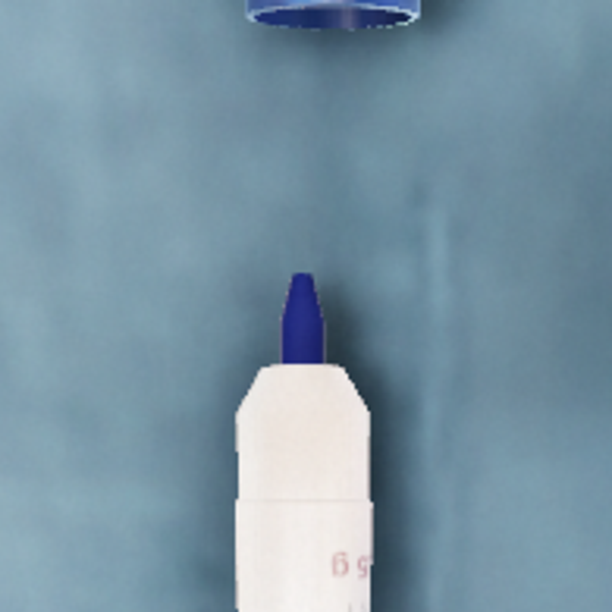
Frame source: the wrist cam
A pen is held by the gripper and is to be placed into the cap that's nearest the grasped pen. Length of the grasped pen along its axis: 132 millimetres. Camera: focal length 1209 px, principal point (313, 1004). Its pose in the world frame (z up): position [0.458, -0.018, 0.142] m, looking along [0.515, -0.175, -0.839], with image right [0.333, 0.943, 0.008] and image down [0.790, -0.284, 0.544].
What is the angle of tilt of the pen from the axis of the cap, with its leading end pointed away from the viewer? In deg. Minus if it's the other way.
10
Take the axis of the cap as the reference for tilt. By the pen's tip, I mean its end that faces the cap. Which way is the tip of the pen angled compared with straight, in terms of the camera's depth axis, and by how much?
Away from the camera, 10°
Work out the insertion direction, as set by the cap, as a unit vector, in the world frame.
[-0.94, 0.34, 0.00]
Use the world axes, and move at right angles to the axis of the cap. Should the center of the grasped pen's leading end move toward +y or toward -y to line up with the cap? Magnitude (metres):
0.0025 m +y
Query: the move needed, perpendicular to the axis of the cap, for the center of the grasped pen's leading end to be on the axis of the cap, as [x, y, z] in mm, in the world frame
[0.9, 2.5, 2.0]
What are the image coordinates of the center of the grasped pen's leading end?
(302, 275)
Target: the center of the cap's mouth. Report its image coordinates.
(332, 18)
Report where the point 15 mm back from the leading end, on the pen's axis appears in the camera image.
(303, 446)
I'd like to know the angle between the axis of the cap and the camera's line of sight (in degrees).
84
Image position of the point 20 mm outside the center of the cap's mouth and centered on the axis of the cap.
(330, 286)
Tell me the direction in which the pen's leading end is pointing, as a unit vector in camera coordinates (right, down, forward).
[0.00, -0.92, -0.39]
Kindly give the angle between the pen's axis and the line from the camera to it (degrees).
82
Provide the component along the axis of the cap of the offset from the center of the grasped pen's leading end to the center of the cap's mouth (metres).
0.0191
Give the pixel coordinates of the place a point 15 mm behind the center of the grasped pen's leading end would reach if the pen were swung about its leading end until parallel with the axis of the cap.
(302, 444)
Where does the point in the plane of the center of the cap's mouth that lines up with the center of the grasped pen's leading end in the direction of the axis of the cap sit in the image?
(301, 21)
